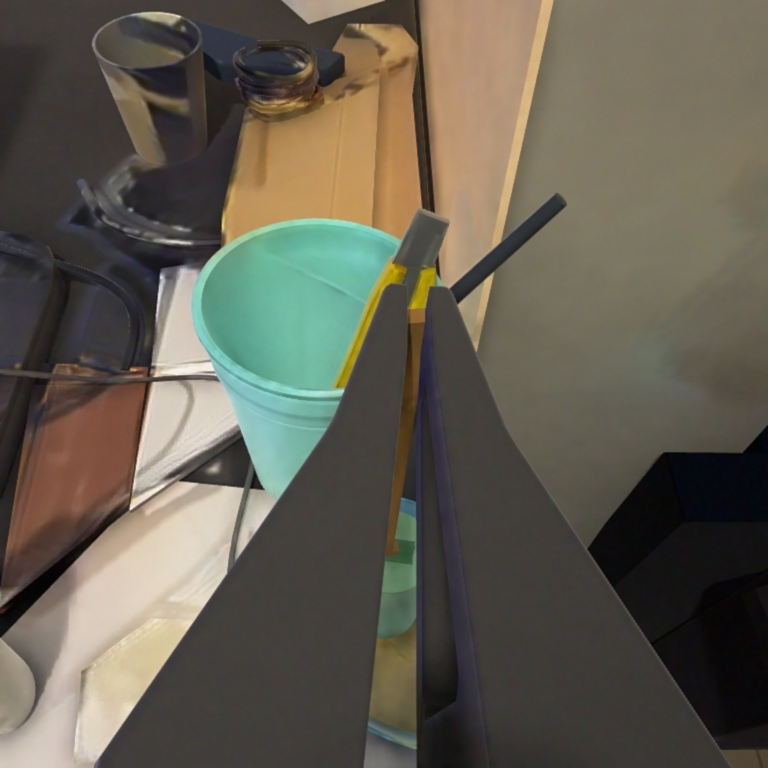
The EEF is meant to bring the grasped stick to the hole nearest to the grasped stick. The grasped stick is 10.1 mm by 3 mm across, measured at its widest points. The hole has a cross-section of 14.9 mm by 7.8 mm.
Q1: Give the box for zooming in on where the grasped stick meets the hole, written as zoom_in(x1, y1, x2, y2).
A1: zoom_in(300, 500, 440, 640)
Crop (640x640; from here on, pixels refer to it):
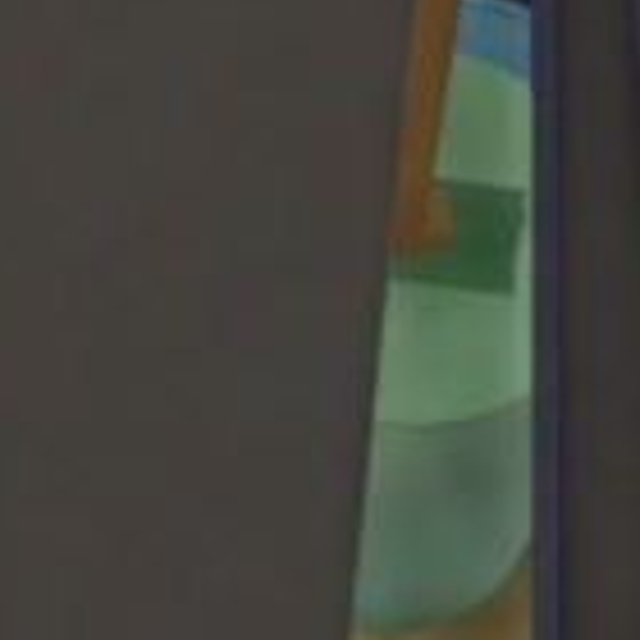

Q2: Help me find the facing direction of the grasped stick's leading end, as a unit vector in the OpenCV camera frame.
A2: [-0.04, 0.55, 0.83]

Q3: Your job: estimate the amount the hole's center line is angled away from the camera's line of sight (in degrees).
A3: 20

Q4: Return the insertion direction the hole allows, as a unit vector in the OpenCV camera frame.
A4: [-0.04, 0.56, 0.83]

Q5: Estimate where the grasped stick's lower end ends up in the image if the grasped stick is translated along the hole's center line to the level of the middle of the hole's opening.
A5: (367, 297)

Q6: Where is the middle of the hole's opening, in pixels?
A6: (417, 229)

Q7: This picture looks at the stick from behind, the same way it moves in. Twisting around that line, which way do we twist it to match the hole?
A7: Clockwise.

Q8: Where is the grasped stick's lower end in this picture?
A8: (374, 239)

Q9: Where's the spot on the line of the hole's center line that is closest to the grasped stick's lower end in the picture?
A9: (426, 169)

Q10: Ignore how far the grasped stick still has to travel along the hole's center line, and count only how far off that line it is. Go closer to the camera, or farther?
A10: Farther.

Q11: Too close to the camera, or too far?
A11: Too close.
